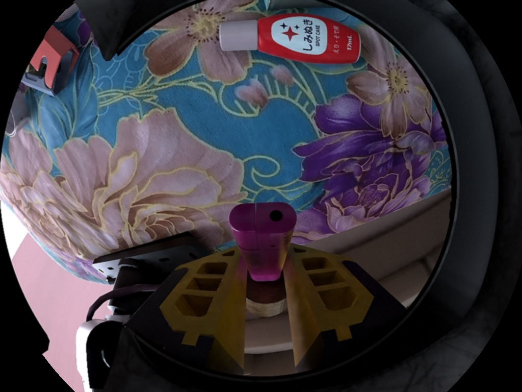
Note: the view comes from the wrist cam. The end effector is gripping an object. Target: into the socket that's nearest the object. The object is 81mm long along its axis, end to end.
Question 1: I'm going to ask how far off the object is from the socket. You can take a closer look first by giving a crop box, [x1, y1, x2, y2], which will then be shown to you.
[190, 180, 310, 300]
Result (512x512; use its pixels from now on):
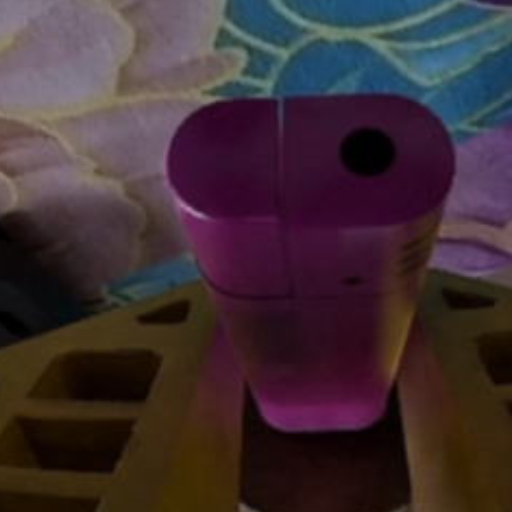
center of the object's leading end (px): [322, 400]
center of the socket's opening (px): [322, 406]
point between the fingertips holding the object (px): [317, 306]
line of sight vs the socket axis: 27.1°
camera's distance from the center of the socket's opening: 13.2 cm
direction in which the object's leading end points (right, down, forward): [0.03, 0.58, 0.81]
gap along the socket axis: 3 mm
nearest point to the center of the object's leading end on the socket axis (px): [322, 398]
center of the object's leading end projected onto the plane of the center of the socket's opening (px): [322, 408]
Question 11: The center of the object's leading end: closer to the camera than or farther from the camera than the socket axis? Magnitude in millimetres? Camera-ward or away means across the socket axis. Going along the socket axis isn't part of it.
0 mm
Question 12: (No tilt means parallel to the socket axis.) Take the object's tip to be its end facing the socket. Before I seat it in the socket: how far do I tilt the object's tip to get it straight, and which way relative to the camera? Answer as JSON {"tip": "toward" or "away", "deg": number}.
{"tip": "toward", "deg": 15.9}
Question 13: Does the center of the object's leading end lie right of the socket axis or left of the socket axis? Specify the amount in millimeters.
0 mm
